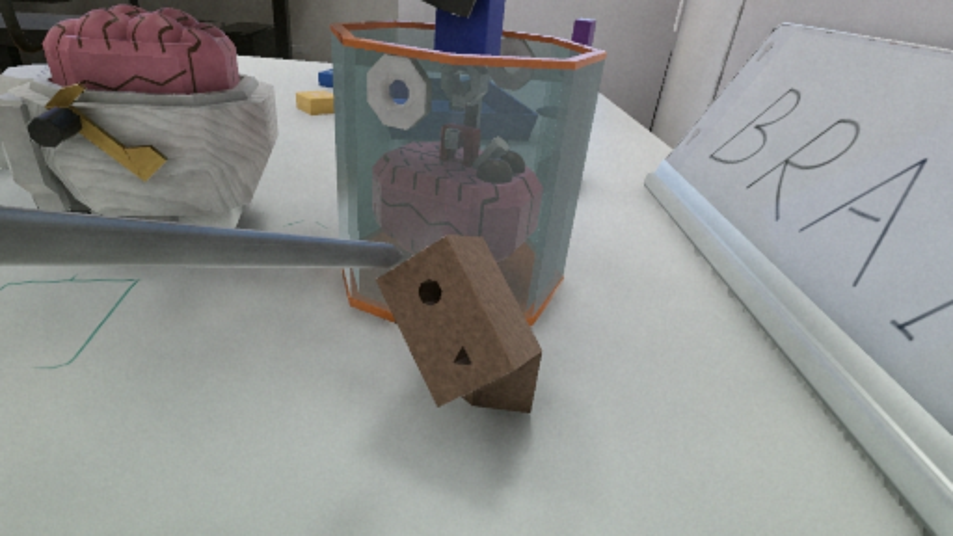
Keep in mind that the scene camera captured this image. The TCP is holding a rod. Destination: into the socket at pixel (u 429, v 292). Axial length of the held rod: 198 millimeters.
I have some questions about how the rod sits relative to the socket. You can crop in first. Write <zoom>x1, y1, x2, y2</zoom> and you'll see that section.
<zoom>300, 140, 490, 330</zoom>
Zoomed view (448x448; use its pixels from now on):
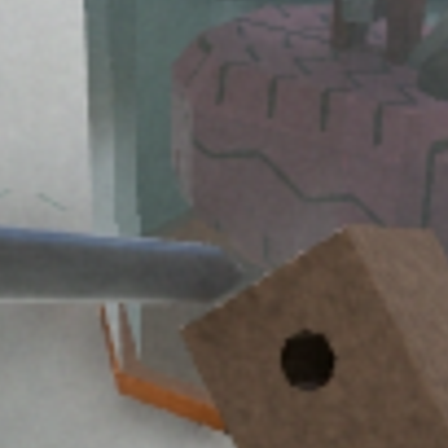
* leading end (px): [237, 275]
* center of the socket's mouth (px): [307, 360]
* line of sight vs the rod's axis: 28.2°
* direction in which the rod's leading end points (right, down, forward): [0.34, 0.00, 0.94]
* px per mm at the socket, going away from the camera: 7.7
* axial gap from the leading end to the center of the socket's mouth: 9 mm
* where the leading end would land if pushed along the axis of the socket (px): [273, 274]
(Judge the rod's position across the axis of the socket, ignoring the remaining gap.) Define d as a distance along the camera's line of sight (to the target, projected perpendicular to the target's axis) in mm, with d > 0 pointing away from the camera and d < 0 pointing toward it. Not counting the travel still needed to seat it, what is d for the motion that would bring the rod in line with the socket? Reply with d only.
-3
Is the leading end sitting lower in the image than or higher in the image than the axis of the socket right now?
higher
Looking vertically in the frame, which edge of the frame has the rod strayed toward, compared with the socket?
The top edge
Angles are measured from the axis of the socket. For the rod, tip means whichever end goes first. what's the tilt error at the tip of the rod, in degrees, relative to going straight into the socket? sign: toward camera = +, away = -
-1.6°
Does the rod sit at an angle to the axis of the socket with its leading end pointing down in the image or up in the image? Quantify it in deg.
down, 2.0°
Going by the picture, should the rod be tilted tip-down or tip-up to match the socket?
tip-up
